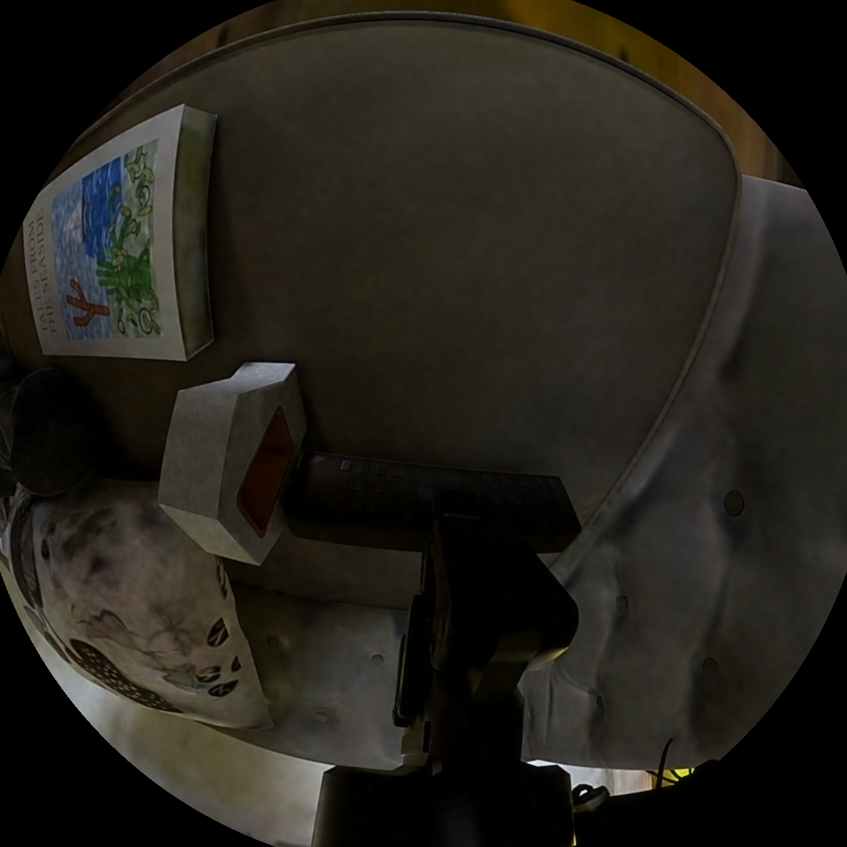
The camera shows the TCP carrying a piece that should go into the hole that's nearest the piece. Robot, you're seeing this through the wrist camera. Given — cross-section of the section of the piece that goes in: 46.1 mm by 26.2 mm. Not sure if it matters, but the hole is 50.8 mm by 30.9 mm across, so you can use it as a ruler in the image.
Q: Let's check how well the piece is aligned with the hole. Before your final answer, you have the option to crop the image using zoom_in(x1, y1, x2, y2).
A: zoom_in(170, 270, 570, 670)
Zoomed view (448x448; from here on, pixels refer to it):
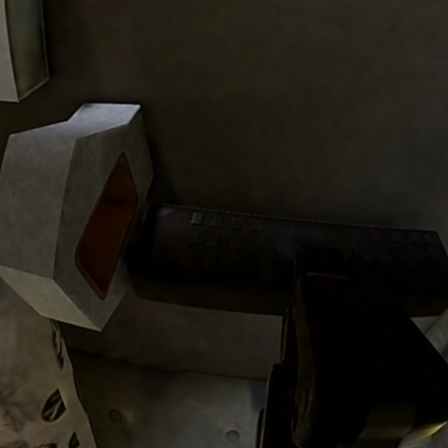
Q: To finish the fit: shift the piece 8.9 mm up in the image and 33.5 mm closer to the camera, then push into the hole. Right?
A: No. Swing the piece's tail end 4° closer to the camera, pivoting on its leading end. Roll it 8° counterclockwise, as seen from its tail end. Then make that move, and guide it straight in.
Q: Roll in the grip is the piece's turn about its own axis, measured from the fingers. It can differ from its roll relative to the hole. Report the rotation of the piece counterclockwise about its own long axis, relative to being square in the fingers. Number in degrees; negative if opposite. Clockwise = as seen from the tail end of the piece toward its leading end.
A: 8
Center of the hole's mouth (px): (111, 224)
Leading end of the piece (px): (140, 248)
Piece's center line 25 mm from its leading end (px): (189, 255)
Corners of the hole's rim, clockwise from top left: (122, 154), (137, 202), (104, 296), (76, 256)
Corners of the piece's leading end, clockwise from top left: (149, 201), (153, 233), (132, 298), (123, 268)
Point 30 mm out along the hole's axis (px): (180, 233)
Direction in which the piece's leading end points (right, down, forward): [-0.99, -0.12, -0.11]
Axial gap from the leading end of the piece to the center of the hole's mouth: 2.1 mm
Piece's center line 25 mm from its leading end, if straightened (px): (188, 254)
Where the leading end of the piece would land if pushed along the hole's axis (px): (136, 248)
